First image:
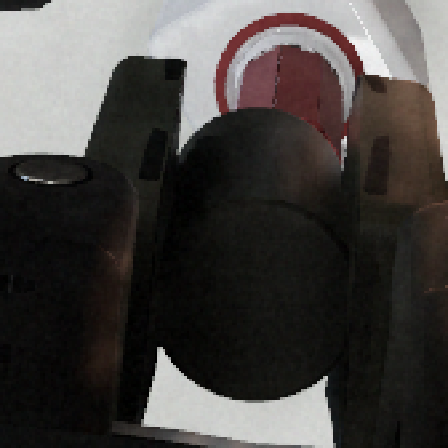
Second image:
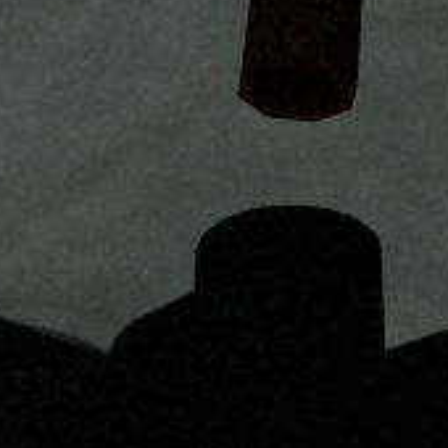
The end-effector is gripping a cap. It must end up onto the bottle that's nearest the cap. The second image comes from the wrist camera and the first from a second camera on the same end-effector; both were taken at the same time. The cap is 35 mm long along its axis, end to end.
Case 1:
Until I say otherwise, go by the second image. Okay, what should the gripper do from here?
Tilt the cap's rear end 4° left and 2° away from the camera, pivoting on its leading end. Move the cap 4.0 mm away from the camera. Then push it straight on.
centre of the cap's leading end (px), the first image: (257, 192)
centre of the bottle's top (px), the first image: (282, 168)
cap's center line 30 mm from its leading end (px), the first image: (255, 285)
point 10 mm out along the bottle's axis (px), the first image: (279, 199)
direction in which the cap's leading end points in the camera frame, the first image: [0.03, -0.15, 0.99]
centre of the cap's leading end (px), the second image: (289, 249)
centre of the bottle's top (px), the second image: (297, 90)
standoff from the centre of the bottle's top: 18.9 mm
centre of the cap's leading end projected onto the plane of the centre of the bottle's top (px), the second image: (304, 70)
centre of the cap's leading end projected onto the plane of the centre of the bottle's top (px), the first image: (265, 135)
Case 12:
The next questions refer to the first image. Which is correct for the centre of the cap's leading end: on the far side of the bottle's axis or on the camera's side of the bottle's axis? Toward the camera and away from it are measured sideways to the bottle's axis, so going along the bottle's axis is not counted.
camera's side
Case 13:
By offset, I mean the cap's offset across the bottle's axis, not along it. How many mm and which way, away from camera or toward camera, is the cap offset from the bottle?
3.4 mm toward the camera.
